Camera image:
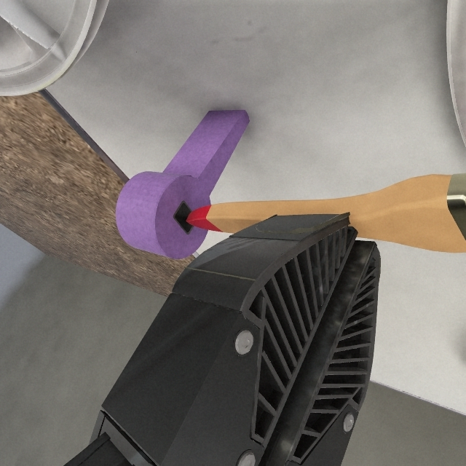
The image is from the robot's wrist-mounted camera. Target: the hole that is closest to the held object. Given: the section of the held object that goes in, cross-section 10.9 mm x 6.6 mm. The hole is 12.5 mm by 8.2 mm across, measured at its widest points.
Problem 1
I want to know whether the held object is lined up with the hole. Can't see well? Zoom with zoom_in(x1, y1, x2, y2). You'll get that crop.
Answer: zoom_in(170, 150, 300, 280)
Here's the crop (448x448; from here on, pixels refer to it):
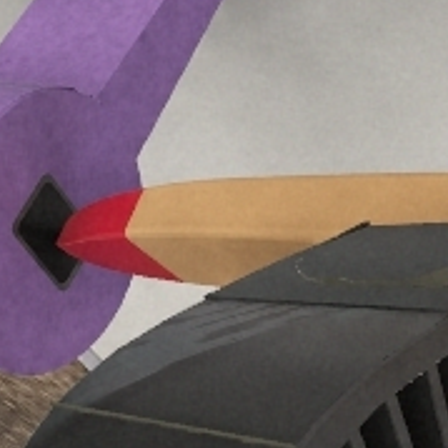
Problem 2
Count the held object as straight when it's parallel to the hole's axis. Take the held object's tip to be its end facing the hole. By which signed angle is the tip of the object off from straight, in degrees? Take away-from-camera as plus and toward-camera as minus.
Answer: +16°
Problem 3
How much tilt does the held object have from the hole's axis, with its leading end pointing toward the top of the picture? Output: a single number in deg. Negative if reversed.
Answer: -6
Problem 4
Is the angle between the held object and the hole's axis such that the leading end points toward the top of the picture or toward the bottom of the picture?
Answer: Down
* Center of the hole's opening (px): (55, 233)
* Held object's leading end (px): (69, 237)
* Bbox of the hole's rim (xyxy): [15, 178, 92, 287]
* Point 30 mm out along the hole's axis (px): (252, 271)
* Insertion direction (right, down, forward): [-0.82, -0.17, 0.54]
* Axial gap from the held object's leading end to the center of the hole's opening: 2.5 mm
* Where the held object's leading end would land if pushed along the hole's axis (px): (55, 234)
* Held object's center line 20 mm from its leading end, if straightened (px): (198, 261)
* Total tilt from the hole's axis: 17 deg
